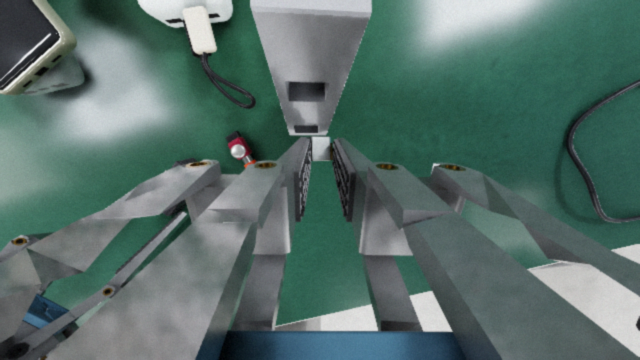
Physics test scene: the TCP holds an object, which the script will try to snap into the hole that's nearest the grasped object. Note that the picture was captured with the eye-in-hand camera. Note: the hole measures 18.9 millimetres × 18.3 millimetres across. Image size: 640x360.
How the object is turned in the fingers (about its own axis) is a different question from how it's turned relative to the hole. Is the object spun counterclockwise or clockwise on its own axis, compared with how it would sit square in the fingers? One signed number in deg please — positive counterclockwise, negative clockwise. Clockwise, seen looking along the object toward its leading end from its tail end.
-25

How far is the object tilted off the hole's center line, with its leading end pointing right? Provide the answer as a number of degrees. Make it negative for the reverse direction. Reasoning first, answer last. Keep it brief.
Leading end at (317, 137)
10 mm back along its center line: (318, 151)
If it were straight, that would be at (318, 150)
The difference has a component of 0.3 px right
At about 1.36 px/mm, that's 0.3 / 1.36 = 0.2 mm
Its tail end leans asin(0.2 / 10) = 1° that way, so its leading end points left
=> -1

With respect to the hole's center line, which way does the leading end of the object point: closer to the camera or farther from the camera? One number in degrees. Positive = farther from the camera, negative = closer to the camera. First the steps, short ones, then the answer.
If it were straight, the object would be seen about 74° from end-on
It's seen about 85° from end-on
Its tail end leans 85 - 74 = 11° farther from the camera, so its leading end points closer to the camera
=> -11

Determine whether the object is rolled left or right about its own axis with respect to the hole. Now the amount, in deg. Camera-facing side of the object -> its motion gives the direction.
20° right

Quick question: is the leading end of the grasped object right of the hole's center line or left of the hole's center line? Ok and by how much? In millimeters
8.1 mm right

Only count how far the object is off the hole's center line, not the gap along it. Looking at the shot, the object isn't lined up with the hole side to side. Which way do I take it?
Left

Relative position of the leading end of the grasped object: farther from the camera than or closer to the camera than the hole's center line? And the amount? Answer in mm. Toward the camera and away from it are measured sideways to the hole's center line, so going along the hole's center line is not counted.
Unclear from this view: probably between 13.0 mm closer and 3.0 mm closer. I'd look again from closer, or from another side.

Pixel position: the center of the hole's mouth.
(306, 129)

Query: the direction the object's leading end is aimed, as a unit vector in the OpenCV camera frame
[-0.03, -0.99, -0.13]

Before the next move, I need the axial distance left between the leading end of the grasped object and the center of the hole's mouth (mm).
7.4

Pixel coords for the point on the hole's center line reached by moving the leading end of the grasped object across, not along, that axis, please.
(307, 139)

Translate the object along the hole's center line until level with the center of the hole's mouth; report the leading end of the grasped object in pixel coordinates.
(317, 127)

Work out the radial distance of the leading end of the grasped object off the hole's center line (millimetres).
9.5
